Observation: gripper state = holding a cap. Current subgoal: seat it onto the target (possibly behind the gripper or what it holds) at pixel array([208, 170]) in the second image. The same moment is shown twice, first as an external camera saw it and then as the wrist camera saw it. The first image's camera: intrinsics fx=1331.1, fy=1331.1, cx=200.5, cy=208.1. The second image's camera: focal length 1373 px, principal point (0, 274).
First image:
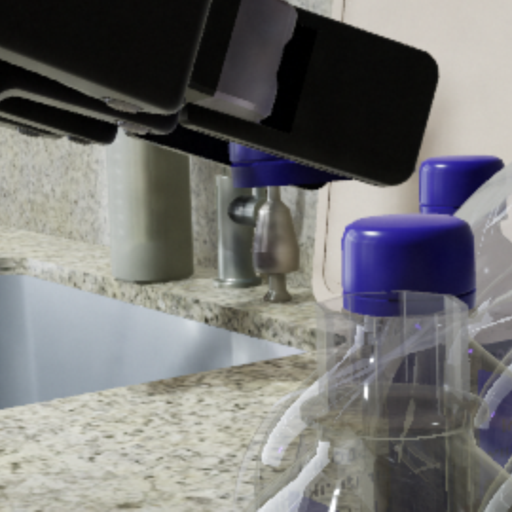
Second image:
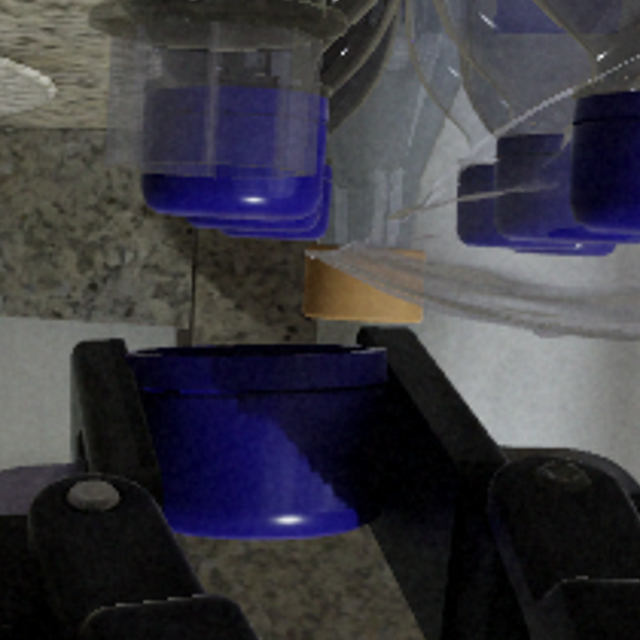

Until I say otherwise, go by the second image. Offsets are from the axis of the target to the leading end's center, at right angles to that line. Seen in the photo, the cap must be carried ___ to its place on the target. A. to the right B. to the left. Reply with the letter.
B
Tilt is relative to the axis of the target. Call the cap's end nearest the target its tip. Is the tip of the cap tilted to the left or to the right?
The tip is tilted to the left.
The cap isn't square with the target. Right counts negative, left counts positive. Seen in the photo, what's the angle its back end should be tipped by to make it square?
4°
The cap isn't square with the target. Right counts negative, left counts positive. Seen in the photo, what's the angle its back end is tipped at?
-4°
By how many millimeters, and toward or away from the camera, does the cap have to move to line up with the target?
8.4 mm away from the camera.
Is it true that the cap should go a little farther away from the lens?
Yes
